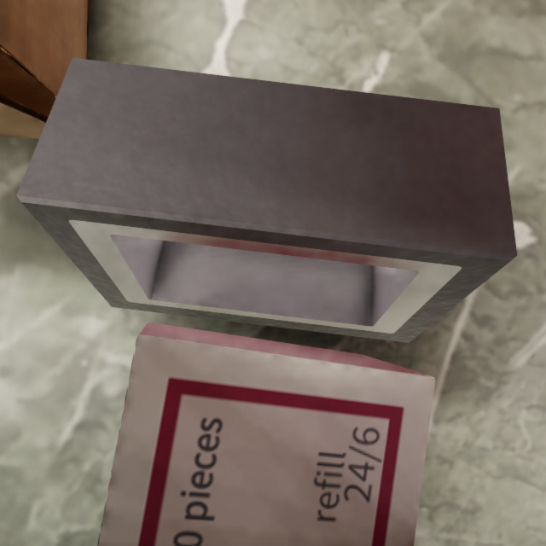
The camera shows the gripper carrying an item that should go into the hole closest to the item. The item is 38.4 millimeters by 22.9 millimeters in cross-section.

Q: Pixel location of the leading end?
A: [276, 346]
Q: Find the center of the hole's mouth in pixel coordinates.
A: [262, 287]
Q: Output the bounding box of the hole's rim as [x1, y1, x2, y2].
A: [108, 233, 420, 326]
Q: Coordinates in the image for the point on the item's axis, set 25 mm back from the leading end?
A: [248, 522]
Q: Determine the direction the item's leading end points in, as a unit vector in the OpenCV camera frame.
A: [0.16, -0.98, 0.08]
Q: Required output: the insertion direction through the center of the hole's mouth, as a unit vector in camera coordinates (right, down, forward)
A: [0.11, -0.91, 0.40]
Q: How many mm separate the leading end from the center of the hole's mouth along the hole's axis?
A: 8 mm
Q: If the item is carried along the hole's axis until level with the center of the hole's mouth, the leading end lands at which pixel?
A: [282, 294]
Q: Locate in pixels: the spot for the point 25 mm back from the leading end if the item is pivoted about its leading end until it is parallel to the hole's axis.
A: [254, 542]
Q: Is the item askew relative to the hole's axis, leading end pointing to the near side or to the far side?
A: Near side
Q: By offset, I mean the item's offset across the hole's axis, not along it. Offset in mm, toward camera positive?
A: -2 mm
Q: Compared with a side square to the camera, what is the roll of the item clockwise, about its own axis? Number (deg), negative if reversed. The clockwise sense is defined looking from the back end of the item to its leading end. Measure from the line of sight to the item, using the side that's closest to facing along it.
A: 15
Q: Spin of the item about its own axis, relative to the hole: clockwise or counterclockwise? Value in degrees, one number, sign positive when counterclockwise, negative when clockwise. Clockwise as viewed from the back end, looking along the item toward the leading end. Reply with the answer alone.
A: -13
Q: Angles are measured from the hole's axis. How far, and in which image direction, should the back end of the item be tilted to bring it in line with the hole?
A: 3° to the right
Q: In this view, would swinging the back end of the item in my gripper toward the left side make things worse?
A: Yes
